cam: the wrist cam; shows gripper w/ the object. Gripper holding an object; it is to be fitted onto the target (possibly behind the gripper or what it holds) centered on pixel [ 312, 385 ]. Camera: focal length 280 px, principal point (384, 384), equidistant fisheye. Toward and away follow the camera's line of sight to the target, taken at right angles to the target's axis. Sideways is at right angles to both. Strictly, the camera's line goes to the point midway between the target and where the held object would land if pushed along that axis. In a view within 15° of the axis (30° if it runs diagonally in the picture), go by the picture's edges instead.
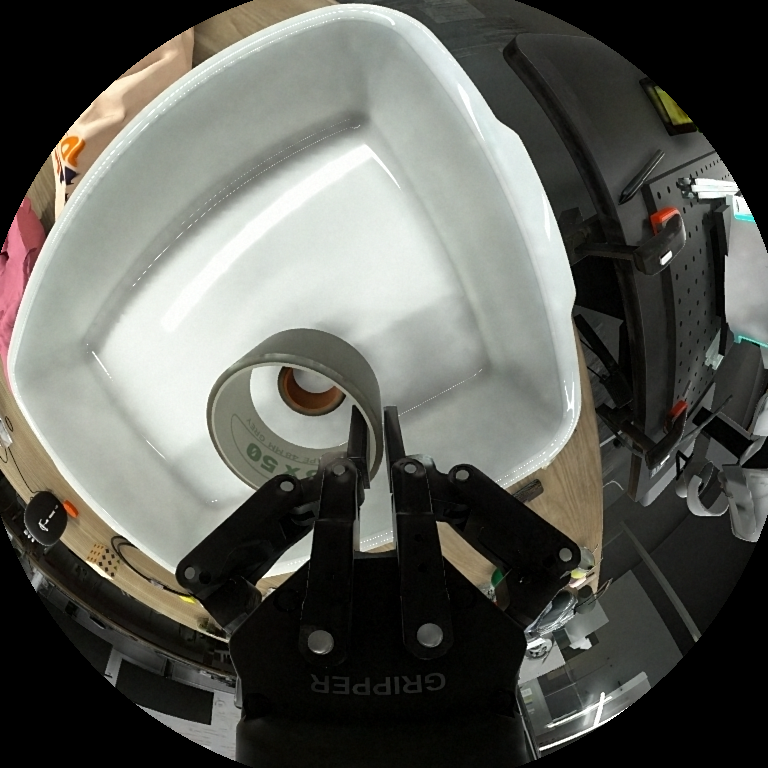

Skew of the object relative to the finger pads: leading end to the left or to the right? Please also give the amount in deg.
left, 1°
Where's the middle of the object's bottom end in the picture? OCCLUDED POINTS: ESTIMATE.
(308, 397)
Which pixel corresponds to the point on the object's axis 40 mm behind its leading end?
(292, 434)
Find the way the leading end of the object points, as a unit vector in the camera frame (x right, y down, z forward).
[-0.04, -0.40, 0.92]
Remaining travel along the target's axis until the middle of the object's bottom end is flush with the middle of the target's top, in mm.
16.1 mm
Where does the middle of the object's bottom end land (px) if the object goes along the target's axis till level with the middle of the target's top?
(312, 386)
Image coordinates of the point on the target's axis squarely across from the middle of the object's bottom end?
(308, 397)
